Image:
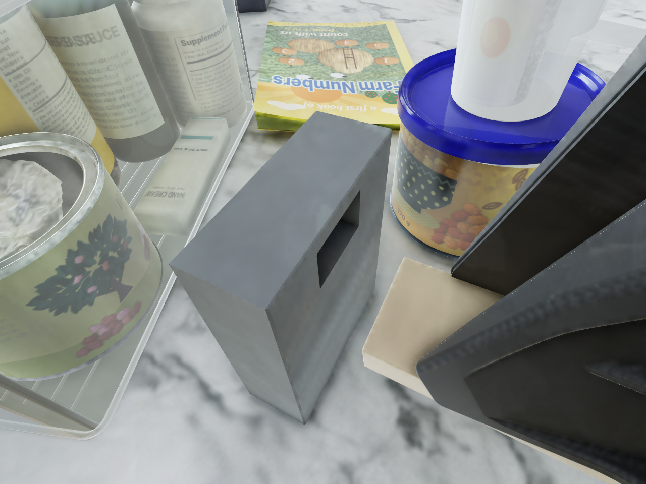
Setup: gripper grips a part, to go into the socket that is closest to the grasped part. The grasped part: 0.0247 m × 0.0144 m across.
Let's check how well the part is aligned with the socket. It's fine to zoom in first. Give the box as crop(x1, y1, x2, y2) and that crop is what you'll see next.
crop(150, 20, 540, 410)
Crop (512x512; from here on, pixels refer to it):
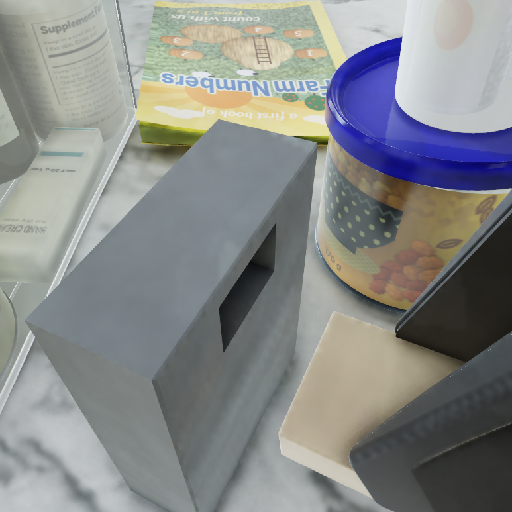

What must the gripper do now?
Turn the part 10 degrees clockwise, as seen from its tail end. Shift the part 13 mm up in the image and 6 mm farther from the camera. Then guide it straight in.
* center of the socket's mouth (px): [250, 286]
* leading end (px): [306, 382]
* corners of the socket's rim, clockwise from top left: [276, 221], [274, 270], [223, 353], [218, 307]
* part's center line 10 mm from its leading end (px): [359, 405]
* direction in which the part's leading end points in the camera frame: [-0.88, -0.33, 0.33]
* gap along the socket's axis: 18 mm
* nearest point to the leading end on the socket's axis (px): [335, 317]
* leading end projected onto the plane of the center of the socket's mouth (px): [217, 345]
